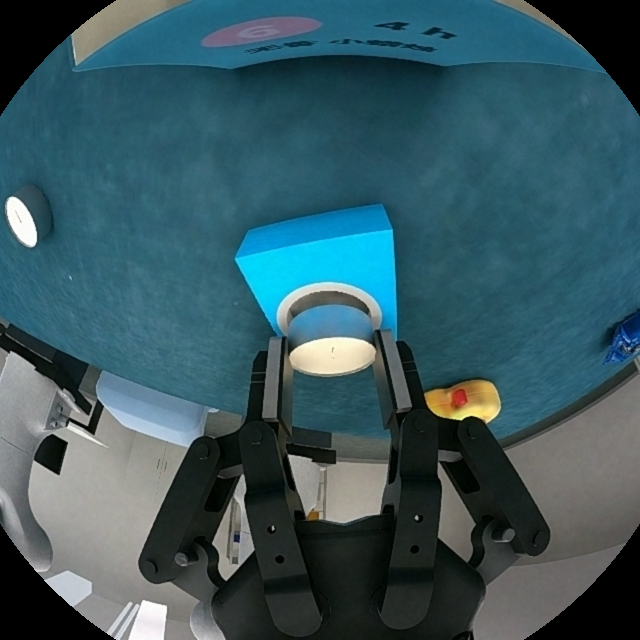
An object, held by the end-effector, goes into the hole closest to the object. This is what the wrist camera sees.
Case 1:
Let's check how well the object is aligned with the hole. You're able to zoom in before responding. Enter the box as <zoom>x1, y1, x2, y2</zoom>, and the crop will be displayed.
<zoom>260, 250, 400, 390</zoom>
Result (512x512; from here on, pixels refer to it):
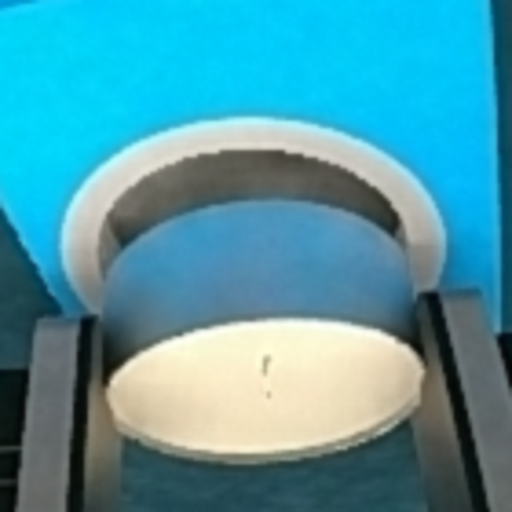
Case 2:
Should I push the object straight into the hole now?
Not yet. Swing the object's tail end 4.2 degrees left and 6.6 degrees toward the camera, pivoting on its leading end. Then guide it straight in.
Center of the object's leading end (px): [257, 291]
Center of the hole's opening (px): [253, 264]
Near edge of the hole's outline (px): [253, 149]
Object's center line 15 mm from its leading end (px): [265, 401]
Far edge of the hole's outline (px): [252, 354]
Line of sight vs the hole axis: 49.6 degrees
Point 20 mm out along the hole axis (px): [250, 398]
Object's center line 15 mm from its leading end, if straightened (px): [256, 394]
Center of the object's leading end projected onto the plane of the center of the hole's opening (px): [257, 266]
